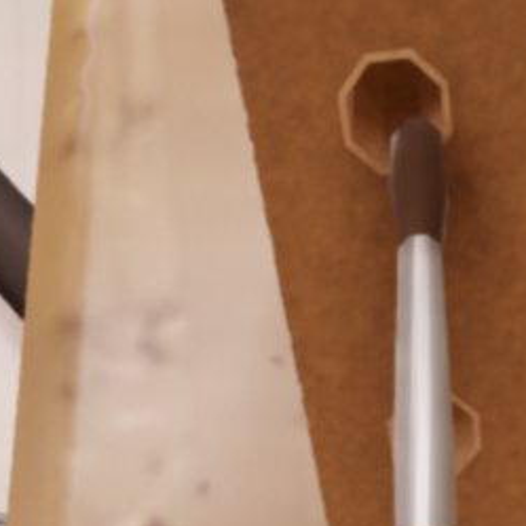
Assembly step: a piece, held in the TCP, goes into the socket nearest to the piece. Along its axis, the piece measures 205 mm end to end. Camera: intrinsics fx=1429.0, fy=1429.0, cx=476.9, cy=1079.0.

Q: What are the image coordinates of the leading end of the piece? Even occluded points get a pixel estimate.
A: (417, 113)
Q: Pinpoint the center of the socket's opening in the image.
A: (395, 114)
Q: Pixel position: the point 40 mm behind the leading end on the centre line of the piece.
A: (424, 433)
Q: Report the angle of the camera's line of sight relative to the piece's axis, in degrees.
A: 40°
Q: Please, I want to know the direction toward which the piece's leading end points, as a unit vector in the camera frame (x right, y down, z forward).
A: [-0.03, -0.96, 0.27]
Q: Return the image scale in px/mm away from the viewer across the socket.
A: 10.5
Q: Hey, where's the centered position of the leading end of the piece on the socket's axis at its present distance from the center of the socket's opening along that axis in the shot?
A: (395, 120)
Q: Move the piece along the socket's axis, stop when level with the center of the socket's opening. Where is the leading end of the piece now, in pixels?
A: (417, 107)
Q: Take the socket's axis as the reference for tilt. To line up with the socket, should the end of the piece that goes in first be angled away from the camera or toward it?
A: away
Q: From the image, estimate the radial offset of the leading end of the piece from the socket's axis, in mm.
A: 2 mm
